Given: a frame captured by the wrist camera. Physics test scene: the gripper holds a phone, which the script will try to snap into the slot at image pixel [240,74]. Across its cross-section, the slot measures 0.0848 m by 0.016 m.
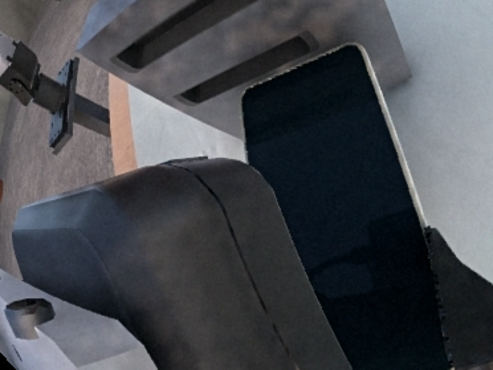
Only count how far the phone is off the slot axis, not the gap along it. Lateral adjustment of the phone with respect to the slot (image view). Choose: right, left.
Left
